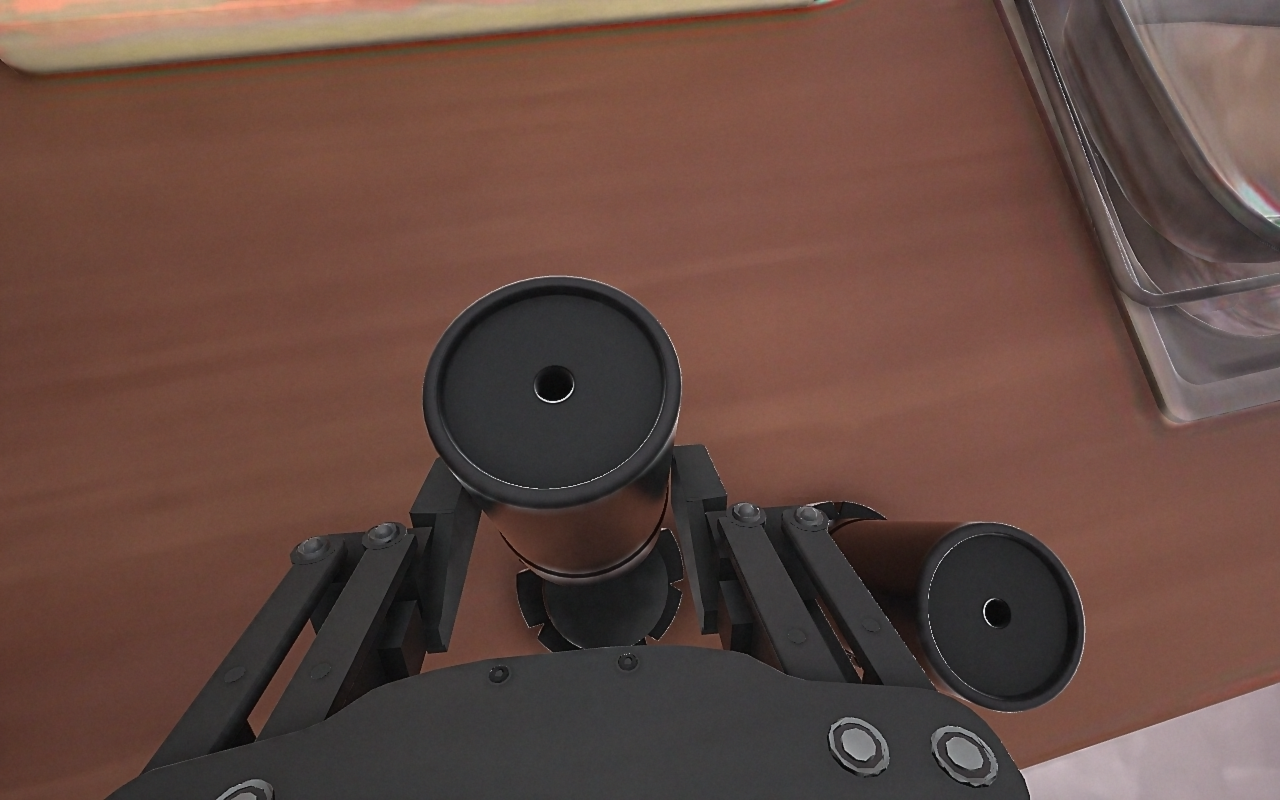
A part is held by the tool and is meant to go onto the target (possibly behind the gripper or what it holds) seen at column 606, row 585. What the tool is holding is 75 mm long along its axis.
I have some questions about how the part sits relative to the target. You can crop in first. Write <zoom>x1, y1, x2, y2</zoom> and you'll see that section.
<zoom>350, 270, 840, 760</zoom>
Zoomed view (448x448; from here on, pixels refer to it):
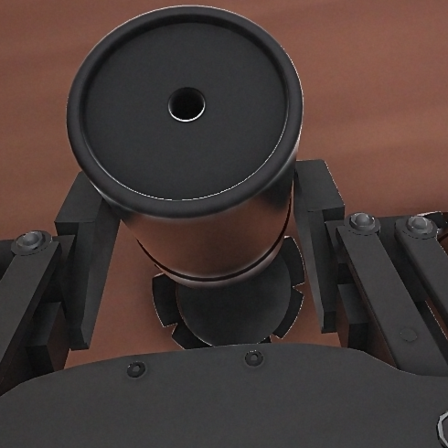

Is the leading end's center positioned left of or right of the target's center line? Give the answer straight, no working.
Left

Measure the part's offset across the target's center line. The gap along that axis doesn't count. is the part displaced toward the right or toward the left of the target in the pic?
toward the left

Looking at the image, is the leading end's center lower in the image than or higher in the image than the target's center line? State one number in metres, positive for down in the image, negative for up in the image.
-0.022

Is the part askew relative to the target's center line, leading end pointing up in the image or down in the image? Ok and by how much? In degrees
Down, 13°

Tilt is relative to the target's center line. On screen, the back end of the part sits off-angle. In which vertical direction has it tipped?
Up

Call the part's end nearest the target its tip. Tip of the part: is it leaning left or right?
Right.

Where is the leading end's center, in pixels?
(214, 215)

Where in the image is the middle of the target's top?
(234, 288)

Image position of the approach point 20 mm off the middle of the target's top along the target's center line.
(238, 296)

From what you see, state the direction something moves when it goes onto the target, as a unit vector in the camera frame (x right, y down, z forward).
[-0.11, 0.22, 0.97]

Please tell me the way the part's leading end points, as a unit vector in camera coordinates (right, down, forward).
[-0.02, 0.43, 0.90]

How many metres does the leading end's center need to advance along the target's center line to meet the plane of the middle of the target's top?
Can't tell exactly when looking along the axis: probably 0.004 to 0.022 m. A side view would settle it.
